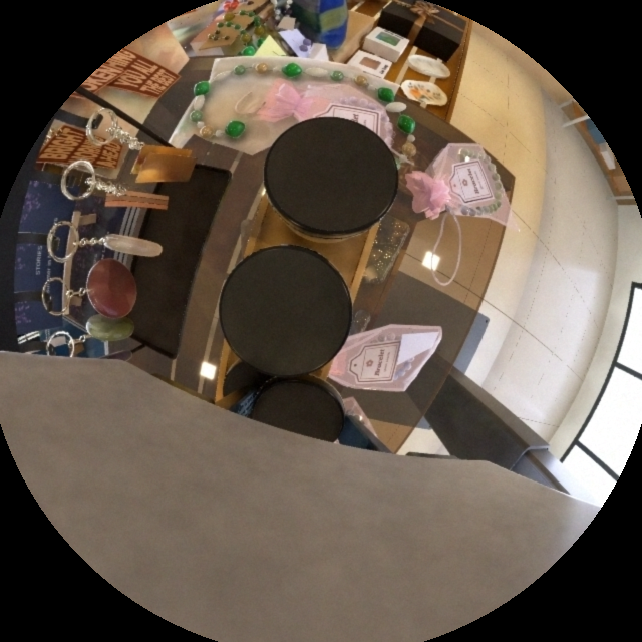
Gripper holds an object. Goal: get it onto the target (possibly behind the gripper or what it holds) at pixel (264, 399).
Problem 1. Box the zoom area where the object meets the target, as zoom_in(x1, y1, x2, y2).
zoom_in(120, 210, 420, 510)
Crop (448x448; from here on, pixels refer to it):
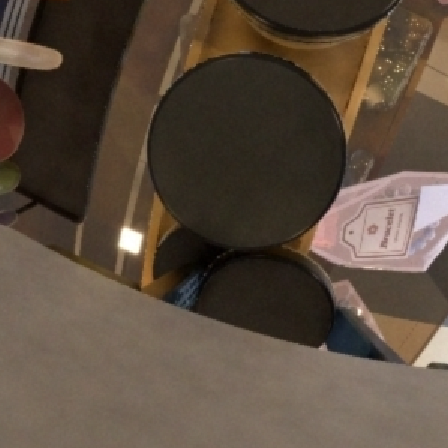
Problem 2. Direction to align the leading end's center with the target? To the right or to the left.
left
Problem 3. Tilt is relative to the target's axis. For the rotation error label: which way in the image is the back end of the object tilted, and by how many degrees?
Left, 4.1°
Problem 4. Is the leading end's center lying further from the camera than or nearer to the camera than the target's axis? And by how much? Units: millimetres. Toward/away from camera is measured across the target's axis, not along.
further, 3.8 mm
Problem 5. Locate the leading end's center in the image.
[266, 304]
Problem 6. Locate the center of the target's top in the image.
[214, 283]
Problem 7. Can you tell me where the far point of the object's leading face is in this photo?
[255, 353]
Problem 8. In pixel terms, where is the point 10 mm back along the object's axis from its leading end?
[264, 316]
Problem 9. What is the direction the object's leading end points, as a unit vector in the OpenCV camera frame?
[0.01, -0.20, 0.98]
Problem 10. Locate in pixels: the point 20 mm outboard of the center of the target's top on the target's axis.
[207, 307]
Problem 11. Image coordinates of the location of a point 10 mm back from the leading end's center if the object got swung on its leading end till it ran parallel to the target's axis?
[265, 317]
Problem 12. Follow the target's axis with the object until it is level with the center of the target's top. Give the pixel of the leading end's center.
[266, 299]
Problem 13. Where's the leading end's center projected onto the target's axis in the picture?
[213, 288]
